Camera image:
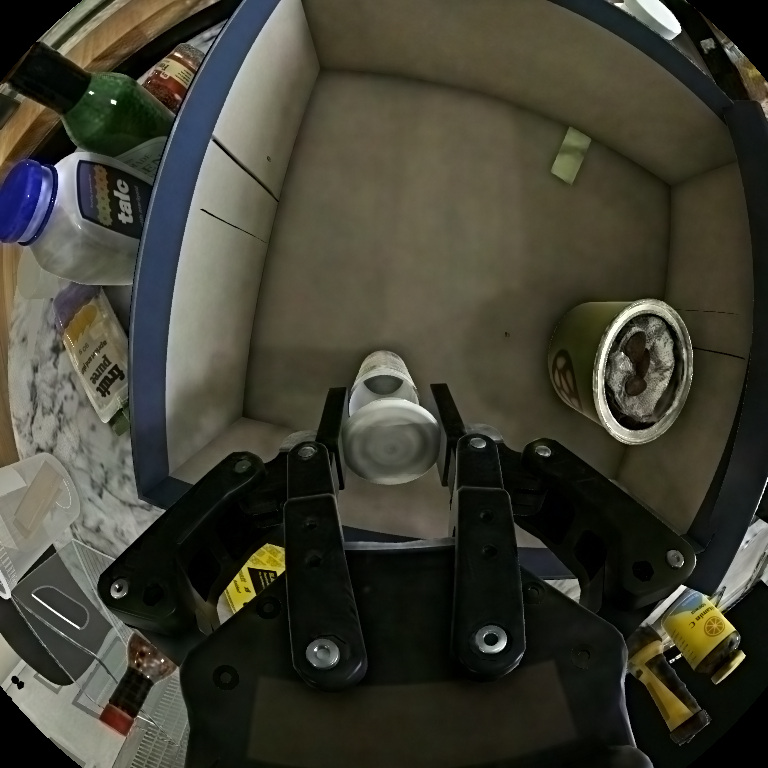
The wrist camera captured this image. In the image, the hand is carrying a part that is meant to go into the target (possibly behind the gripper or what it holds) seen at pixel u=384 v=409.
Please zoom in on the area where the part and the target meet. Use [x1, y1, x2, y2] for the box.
[330, 330, 480, 480]
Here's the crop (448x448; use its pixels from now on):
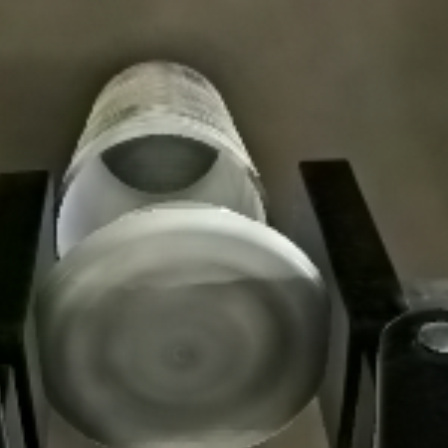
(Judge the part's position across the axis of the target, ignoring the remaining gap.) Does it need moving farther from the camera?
No.
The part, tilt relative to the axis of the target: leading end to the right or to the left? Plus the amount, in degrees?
0°
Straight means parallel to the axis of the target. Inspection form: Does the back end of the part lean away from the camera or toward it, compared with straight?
The back end leans 15° away from the camera.
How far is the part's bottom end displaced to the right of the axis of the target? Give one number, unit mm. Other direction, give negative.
+1.8
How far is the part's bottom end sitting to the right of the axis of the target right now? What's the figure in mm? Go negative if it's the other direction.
+1.8
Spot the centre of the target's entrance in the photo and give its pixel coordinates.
[161, 238]
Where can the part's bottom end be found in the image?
[179, 299]
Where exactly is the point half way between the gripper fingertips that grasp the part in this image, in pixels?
[174, 224]
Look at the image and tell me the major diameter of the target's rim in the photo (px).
211 px
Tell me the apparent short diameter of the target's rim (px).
200 px
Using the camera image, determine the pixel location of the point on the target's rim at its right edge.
[268, 232]
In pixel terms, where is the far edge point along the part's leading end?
[182, 385]
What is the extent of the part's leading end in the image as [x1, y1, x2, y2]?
[66, 201, 291, 385]
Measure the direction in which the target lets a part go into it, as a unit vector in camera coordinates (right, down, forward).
[-0.01, -0.21, 0.98]
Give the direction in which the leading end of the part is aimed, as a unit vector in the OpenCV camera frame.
[-0.03, -0.46, 0.89]
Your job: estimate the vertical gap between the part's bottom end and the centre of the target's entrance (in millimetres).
11.8 mm
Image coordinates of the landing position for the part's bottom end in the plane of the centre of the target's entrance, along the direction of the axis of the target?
[177, 269]
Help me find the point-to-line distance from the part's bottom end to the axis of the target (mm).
4.8 mm
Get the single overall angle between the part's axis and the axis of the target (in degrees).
15°
